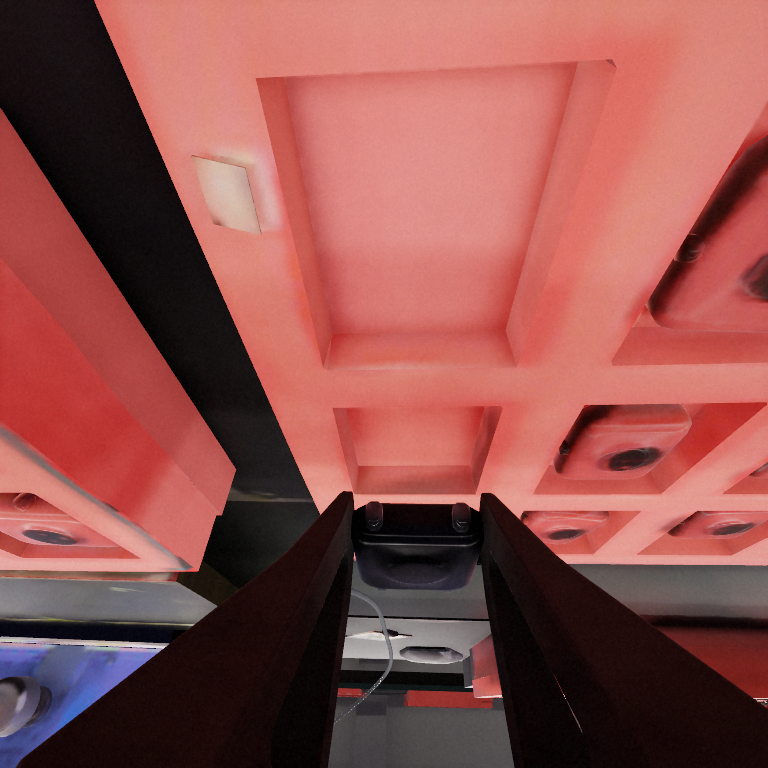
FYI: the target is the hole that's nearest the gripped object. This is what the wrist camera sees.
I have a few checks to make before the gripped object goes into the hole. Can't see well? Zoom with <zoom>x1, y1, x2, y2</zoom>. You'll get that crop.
<zoom>260, 290, 580, 610</zoom>
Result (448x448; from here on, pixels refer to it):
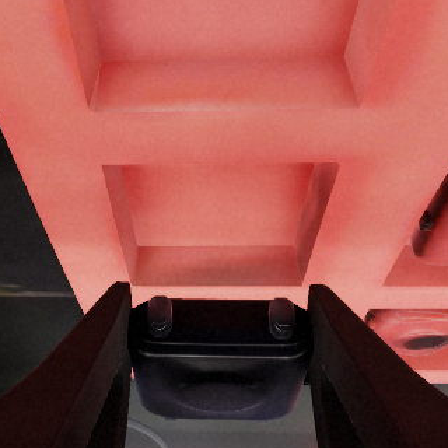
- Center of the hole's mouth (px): (217, 234)
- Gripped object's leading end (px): (217, 344)
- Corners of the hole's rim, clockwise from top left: (98, 162), (341, 160), (302, 286), (130, 286)
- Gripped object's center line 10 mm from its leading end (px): (218, 394)
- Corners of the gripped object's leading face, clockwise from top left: (125, 294), (315, 297), (290, 384), (142, 381)
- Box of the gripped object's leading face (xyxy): [125, 294, 315, 384]
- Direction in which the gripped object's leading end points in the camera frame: [0.04, -0.72, 0.70]
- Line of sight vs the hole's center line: 61.6 degrees
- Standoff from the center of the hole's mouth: 0.027 m
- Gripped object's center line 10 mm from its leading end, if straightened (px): (219, 396)
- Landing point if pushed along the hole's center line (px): (215, 227)

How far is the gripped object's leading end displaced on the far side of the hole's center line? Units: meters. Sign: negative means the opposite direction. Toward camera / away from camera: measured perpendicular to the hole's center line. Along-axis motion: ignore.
-0.004

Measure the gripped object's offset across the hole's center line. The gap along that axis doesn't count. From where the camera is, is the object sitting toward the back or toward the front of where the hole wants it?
front

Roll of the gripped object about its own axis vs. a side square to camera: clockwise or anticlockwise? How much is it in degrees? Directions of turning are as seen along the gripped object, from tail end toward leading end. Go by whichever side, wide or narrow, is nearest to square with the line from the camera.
1.4 degrees clockwise

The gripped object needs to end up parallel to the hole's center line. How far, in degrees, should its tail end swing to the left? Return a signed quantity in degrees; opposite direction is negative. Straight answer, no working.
-0.3

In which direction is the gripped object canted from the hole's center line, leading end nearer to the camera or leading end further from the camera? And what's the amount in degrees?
5.6 degrees further
